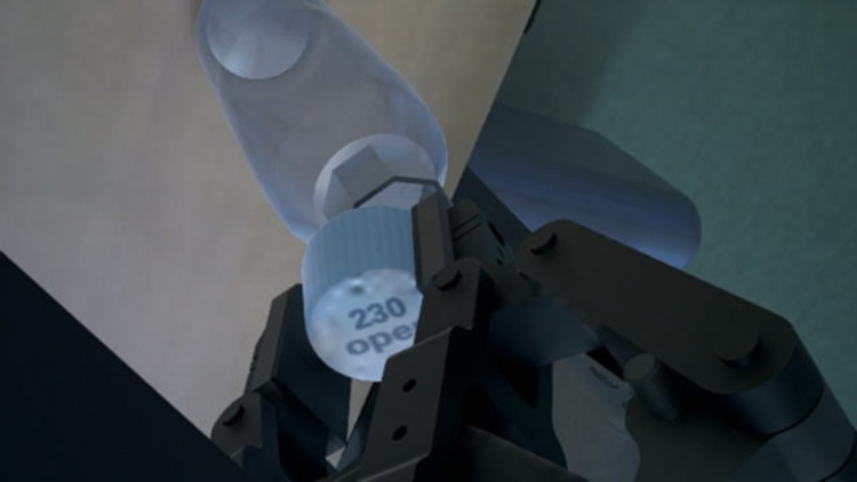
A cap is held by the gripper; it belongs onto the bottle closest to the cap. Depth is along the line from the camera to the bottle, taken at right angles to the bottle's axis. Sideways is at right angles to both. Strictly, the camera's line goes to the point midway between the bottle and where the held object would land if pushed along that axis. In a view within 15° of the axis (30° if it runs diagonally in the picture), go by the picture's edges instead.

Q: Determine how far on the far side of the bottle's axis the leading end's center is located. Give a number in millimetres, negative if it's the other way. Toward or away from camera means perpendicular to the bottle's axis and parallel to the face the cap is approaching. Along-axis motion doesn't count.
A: +1

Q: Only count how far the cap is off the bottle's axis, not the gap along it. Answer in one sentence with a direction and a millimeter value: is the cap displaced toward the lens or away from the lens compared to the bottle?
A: It is displaced 1 mm away from the lens.

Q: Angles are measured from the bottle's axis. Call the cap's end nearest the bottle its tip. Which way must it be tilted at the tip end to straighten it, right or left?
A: left

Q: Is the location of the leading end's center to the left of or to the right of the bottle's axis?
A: left

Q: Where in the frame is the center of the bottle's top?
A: (401, 229)

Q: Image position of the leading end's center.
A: (376, 264)

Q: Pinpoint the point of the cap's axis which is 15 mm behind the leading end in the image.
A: (381, 305)

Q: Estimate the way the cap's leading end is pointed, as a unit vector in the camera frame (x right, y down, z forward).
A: [-0.12, -0.58, 0.81]

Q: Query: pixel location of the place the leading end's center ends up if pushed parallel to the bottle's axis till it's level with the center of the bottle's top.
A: (370, 254)

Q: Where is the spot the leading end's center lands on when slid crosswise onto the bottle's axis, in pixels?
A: (408, 238)
